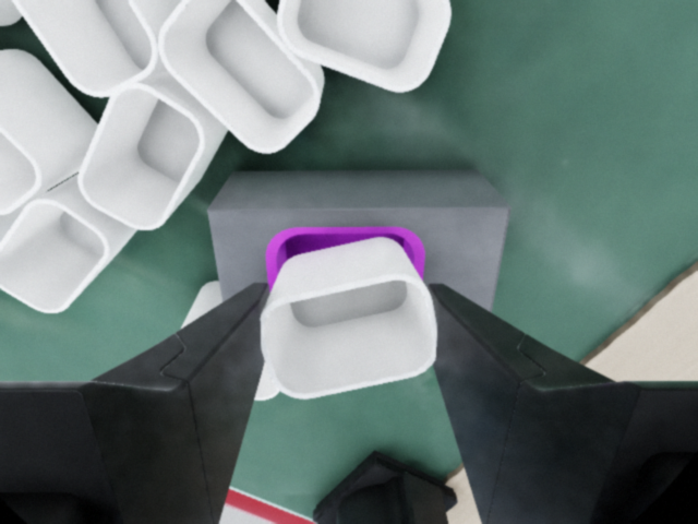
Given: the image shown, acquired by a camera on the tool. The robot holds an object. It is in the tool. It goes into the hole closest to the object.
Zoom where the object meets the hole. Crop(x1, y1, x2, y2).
crop(200, 150, 510, 460)
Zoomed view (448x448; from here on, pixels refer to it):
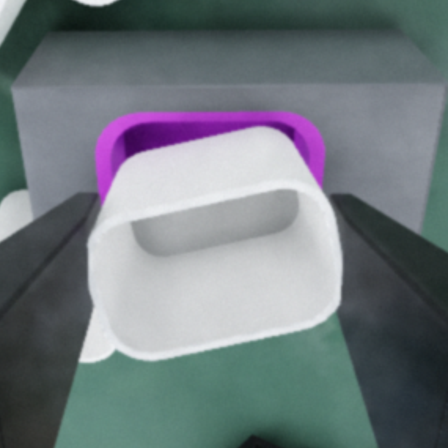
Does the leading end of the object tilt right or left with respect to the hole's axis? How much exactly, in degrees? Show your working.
Leading end at (211, 195)
30 mm back along its center line: (214, 246)
If it were straight, that would be at (213, 279)
The difference has a component of 1.6 px right
At about 5.36 px/mm, that's 1.6 / 5.36 = 0.3 mm
Its tail end leans asin(0.3 / 30) = 1° that way, so its leading end points left
Final answer: Left, 1°
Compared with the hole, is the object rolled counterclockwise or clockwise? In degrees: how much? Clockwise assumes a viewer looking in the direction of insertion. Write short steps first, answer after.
Across its leading end, its midline runs from (121, 214) to (301, 175)
Matched to the hole, that would run from (118, 196) to (303, 193)
So it's rolled about 12° counterclockwise
Final answer: Counterclockwise, 12°
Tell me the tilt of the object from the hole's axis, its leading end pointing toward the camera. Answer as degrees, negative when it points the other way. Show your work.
If it were straight, the object would be seen about 32° from end-on
It's seen about 18° from end-on
Its tail end leans 32 - 18 = 14° toward the camera, so its leading end points away from the camera
Final answer: -14
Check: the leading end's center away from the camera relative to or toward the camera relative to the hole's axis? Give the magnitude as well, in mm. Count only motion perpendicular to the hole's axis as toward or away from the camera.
Away, 0.2 mm
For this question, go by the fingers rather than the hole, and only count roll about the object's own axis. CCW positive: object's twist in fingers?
+13°
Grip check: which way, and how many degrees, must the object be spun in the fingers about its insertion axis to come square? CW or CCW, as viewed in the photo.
CW 13°
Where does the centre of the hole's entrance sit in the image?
(210, 181)
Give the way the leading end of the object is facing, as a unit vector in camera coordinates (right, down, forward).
[-0.02, -0.26, 0.96]
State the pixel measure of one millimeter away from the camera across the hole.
3.6
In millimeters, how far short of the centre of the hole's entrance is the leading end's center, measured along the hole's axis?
5.7 mm
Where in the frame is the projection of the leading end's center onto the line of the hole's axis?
(210, 194)
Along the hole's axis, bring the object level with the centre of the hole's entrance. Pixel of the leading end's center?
(210, 182)
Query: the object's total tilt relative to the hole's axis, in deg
14°
